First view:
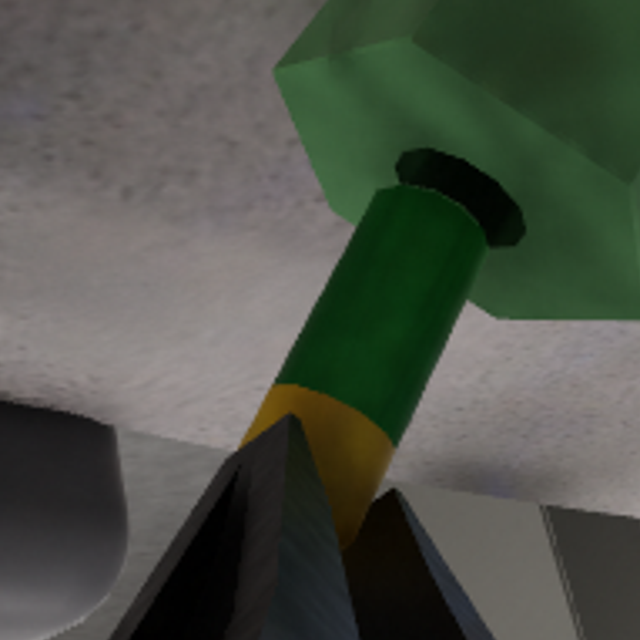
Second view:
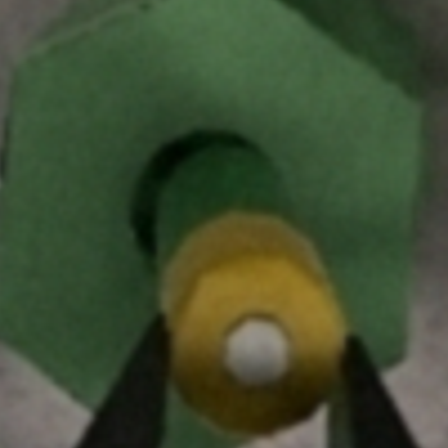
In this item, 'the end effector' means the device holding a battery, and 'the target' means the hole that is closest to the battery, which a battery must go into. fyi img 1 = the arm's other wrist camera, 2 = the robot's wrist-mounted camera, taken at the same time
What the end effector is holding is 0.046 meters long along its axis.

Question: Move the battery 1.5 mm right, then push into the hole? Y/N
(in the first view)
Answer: No. Swing the battery's rear end 5 degrees left and 4 degrees farther from the camera, pivoting on its leading end. Then make that move, and guide it straight in.
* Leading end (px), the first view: (432,221)
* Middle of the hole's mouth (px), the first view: (459,199)
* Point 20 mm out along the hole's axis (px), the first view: (382,319)
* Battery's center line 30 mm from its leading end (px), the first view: (333,417)
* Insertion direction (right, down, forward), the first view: [0.46, -0.71, 0.53]
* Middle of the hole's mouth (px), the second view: (209,212)
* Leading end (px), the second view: (225,214)
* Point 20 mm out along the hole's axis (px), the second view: (229,242)
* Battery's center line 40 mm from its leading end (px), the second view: (252,330)
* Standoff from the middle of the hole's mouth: 4.9 mm
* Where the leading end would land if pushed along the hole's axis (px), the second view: (220,208)
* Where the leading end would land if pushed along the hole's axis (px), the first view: (450,193)
